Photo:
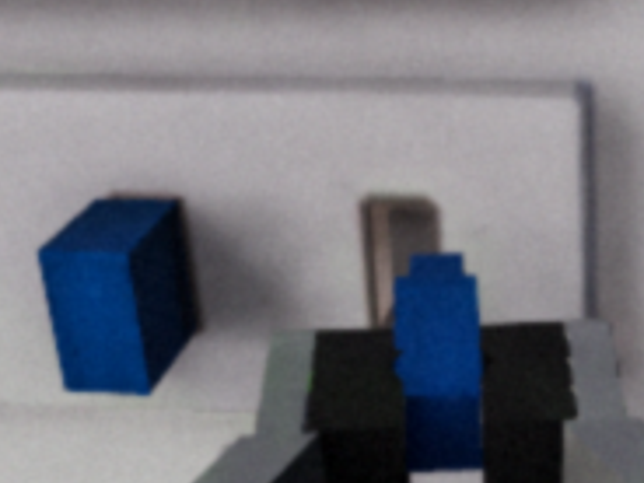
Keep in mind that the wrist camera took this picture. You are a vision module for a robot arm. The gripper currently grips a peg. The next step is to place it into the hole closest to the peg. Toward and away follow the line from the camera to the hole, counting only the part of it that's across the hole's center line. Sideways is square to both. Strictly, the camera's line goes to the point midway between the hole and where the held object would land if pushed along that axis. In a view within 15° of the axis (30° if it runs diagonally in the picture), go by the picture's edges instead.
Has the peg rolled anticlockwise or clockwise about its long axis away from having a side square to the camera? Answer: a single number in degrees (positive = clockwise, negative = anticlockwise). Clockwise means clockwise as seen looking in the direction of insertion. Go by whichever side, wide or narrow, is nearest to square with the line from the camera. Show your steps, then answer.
Across its leading end, its midline runs from [414, 320] to [466, 317]
Square to the camera, that would run from [414, 318] to [466, 318]
So it's rolled about 3° anticlockwise
So: -3
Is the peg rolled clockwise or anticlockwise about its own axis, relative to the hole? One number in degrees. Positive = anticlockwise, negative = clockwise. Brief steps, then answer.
Across its leading end, its midline runs from [414, 320] to [466, 317]
Matched to the hole, that would run from [414, 320] to [466, 317]
So it's rolled about 0°
So: 0
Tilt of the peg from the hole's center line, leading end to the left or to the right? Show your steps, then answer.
Leading end at [440, 318]
20 mm back along its center line: [440, 406]
If it were straight, that would be at [408, 407]
The difference has a component of 29.7 px to the right
At about 9.27 px/mm, that's 29.7 / 9.27 = 3.2 mm
Its tail end leans asin(3.2 / 20) = 9° that way, so its leading end points to the left
So: left
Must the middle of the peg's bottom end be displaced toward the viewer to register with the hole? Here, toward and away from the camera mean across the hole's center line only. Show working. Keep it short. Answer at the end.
Leading end at [440, 318], hole at [402, 271]
Gap along the axis ≈ 21.7 mm
Pushed straight in, it lands at [468, 243]
Its miss has a component of 50.4 px toward the viewer
Scale that way ≈ 6.39 px/mm
Offset = 50.4 / 6.39 = 7.9 mm
So: no
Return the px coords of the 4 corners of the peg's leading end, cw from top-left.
[410, 254], [463, 251], [470, 380], [419, 383]
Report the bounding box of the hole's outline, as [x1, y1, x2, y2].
[366, 204, 436, 335]
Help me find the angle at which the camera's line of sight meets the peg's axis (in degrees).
28 deg
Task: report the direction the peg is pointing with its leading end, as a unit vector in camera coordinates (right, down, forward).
[-0.07, -0.38, 0.92]
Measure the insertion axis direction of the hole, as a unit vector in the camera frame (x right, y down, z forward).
[0.10, -0.38, 0.92]
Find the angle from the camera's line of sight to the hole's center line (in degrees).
29 deg
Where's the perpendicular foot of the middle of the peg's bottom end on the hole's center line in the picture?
[367, 348]
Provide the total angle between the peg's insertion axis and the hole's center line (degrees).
10 deg
